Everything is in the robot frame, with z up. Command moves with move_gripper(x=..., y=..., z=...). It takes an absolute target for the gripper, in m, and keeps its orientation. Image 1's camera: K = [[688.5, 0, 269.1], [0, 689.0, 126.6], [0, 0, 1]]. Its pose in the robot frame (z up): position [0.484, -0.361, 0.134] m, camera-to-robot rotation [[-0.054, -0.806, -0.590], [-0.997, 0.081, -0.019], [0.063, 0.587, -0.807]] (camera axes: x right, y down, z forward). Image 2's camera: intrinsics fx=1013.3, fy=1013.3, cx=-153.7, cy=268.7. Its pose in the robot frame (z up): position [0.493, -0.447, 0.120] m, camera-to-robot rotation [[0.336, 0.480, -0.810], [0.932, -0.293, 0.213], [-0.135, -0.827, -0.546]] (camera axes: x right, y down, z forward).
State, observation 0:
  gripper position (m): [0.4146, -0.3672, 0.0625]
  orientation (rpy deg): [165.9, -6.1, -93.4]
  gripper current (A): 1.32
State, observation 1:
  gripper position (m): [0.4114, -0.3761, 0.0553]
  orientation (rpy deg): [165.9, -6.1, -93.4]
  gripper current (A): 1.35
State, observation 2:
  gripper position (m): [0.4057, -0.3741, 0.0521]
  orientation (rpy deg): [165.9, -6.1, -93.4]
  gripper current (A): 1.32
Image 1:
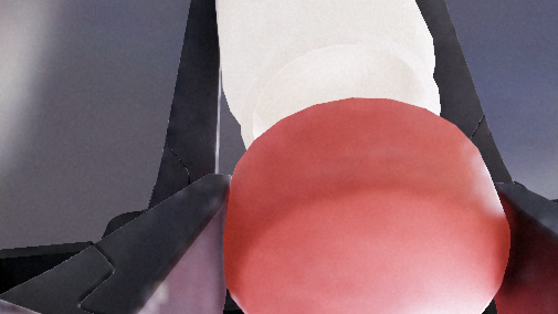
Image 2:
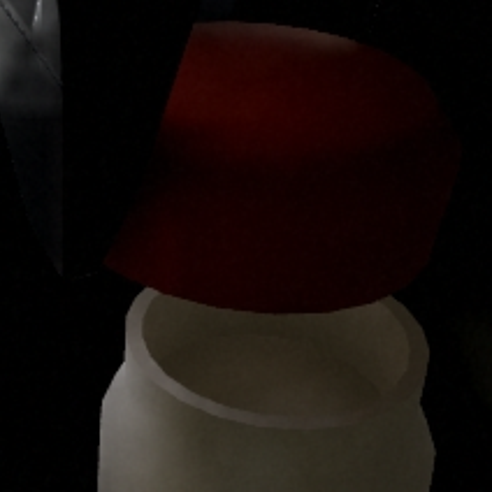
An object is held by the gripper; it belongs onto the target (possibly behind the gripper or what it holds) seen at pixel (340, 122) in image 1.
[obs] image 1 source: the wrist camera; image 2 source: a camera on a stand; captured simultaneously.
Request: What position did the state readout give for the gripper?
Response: [0.4057, -0.3741, 0.0521]

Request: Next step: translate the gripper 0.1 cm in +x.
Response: move_gripper(x=0.4067, y=-0.3741, z=0.0521)

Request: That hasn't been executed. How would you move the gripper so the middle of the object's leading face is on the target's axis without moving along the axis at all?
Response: move_gripper(x=0.4131, y=-0.3734, z=0.0521)
